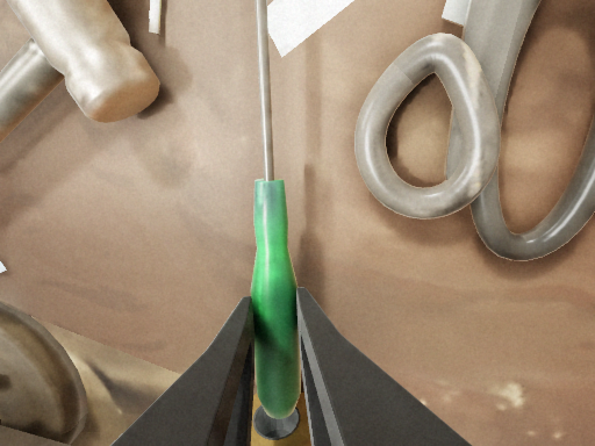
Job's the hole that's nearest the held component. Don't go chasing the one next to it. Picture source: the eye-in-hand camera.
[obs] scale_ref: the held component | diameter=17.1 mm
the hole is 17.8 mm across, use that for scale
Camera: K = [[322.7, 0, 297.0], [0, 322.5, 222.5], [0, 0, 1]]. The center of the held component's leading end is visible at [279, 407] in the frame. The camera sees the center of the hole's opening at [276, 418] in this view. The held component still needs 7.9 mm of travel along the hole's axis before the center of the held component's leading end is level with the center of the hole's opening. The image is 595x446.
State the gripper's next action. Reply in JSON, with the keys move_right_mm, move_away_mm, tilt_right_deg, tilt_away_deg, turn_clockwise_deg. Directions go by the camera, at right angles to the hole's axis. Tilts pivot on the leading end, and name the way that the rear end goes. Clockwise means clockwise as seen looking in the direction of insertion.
{"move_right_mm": -1.5, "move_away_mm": 2.5, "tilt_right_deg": 0, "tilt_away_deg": 0, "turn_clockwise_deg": 0}
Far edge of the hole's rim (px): [275, 400]
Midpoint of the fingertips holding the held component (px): [275, 306]
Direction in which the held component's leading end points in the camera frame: [0.02, 0.96, 0.28]
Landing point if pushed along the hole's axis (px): [280, 422]
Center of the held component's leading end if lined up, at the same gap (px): [275, 402]
